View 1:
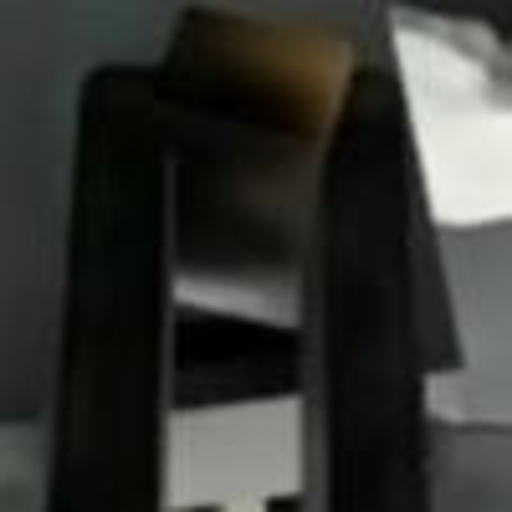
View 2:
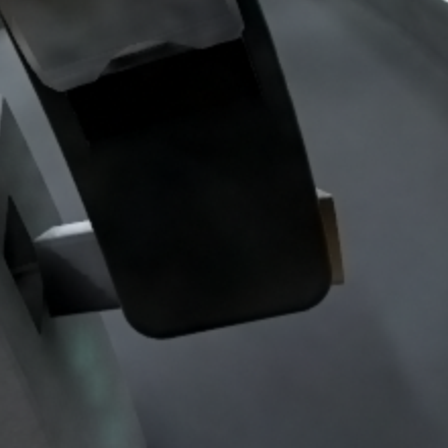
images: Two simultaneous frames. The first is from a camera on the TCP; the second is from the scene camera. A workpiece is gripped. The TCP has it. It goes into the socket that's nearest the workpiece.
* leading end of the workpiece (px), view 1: (239, 271)
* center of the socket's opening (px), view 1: (240, 301)
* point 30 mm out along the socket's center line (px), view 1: (230, 162)
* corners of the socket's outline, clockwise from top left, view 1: (148, 256), (314, 233), (334, 345), (163, 369)
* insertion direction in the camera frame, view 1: [0.00, 0.56, 0.83]
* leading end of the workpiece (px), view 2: (52, 270)
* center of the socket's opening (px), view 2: (25, 261)
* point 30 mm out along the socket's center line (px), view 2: (278, 191)
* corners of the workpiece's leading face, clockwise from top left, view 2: (32, 239), (53, 226), (69, 296), (50, 319)
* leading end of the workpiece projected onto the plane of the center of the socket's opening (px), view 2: (31, 276)
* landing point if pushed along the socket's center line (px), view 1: (240, 281)
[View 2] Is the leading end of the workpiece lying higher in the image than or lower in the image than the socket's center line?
lower
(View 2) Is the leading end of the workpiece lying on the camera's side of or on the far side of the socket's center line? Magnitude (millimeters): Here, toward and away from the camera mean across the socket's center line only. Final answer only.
far side, 1 mm
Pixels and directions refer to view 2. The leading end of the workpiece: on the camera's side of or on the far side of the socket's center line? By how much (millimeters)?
far side, 1 mm
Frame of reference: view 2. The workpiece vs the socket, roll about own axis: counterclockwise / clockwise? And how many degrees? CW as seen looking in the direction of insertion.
clockwise, 23°
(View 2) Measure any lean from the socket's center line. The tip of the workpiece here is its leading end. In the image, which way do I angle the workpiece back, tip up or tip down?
Tip down
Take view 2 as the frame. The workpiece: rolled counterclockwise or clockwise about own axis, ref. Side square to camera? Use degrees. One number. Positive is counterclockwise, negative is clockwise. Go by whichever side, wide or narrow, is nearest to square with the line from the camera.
+8
